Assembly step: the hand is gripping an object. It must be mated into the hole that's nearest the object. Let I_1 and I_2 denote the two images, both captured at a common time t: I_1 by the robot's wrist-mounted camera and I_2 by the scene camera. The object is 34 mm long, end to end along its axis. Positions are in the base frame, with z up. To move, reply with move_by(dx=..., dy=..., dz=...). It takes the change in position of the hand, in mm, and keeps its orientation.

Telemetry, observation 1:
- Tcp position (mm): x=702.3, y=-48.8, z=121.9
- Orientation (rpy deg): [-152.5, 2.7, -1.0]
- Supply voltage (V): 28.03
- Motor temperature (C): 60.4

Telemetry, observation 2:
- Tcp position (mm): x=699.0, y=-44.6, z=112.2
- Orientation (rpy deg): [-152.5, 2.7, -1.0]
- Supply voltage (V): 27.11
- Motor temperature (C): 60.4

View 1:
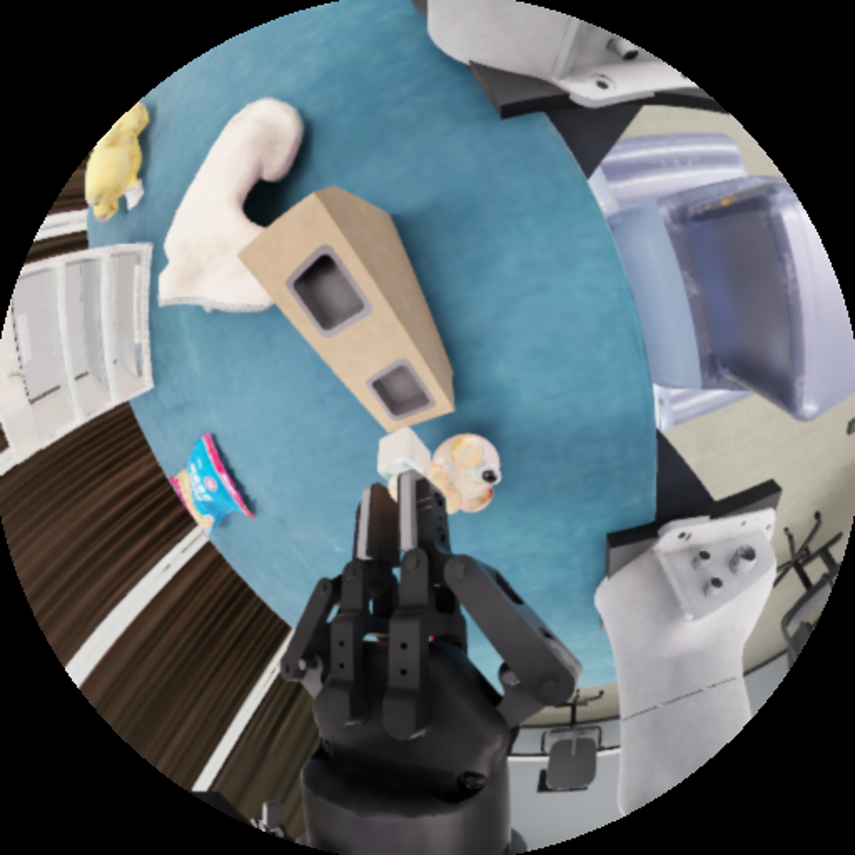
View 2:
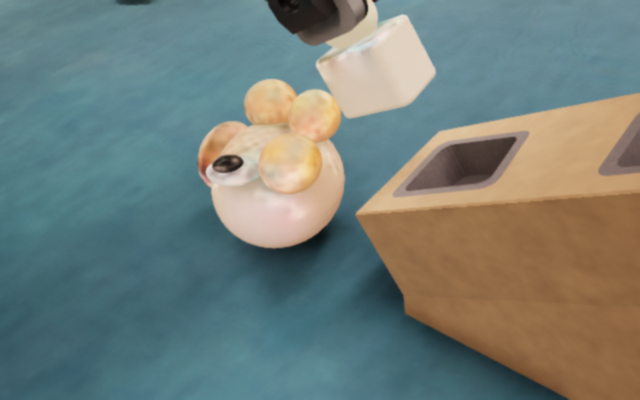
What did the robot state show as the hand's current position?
x=699.0, y=-44.6, z=112.2
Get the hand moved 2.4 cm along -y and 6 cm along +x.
move_by(dx=60.0, dy=-24.0, dz=0.0)
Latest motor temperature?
60.4 C
